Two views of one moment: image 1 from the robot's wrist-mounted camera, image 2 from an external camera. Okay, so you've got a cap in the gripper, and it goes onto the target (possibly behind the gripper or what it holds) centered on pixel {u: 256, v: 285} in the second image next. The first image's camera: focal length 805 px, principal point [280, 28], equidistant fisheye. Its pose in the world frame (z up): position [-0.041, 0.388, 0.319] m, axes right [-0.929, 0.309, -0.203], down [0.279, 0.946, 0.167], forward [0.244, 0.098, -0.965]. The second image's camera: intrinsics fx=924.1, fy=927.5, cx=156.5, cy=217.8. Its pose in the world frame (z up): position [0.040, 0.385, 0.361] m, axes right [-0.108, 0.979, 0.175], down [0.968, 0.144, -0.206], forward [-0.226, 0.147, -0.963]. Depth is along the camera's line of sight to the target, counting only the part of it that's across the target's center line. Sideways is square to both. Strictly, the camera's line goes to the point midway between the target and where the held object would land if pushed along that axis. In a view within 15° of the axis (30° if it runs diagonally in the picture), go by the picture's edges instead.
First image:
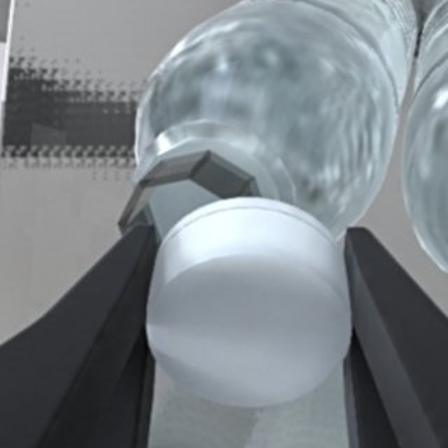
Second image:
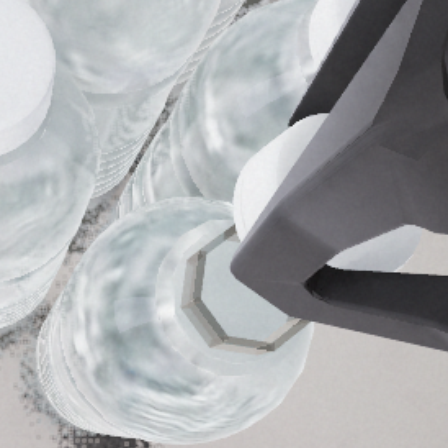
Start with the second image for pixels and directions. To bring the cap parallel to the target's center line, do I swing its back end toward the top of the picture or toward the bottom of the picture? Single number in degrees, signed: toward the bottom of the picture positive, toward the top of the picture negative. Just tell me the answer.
+1

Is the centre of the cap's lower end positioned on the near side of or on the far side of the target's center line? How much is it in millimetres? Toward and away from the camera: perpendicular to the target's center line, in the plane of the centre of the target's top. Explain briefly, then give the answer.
The second image: leading end at [306, 221], target at [256, 285]
The first image: leading end at [250, 277], target at [185, 238]
Let g be the gap along the axis, d the offset away from the second image's camera, and s the offset downward in the second image
s ≈ -5.4 mm
In the second image it looks 12.4 mm out along the axis: 0.31 g + 0.95 d + 0.05 s = 12.4
In the first image it looks -1.1 mm out along the axis: 0.51 g + 0.01 d + 0.86 s = -1.1
Solving: g = 6.7 mm, d = 11.1 mm
=> Far side, 11.1 mm

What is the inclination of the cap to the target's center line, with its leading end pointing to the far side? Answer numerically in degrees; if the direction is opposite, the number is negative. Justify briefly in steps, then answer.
Leading end at [306, 221]
10 mm back along its center line: [339, 200]
If it were straight, that would be at [326, 208]
The difference has a component of 15.1 px to the far side
At about 5.79 px/mm, that's 15.1 / 5.79 = 2.6 mm
Its back end leans asin(2.6 / 10) = 15° that way, so its leading end points to the near side
=> -15

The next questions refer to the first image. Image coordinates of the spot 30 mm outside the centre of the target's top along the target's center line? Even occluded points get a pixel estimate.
[112, 331]

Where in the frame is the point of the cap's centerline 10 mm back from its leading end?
[249, 319]

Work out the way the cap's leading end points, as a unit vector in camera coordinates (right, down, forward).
[-0.02, -0.31, 0.95]

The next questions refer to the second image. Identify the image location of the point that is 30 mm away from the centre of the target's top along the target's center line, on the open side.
[315, 256]

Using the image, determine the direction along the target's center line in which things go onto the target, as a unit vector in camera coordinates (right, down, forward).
[-0.18, 0.21, 0.96]

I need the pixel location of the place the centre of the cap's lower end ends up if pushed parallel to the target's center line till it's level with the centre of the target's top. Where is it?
[293, 228]

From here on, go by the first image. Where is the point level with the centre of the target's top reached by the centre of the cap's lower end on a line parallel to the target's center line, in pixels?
[260, 257]

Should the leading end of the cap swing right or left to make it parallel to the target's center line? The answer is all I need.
Right
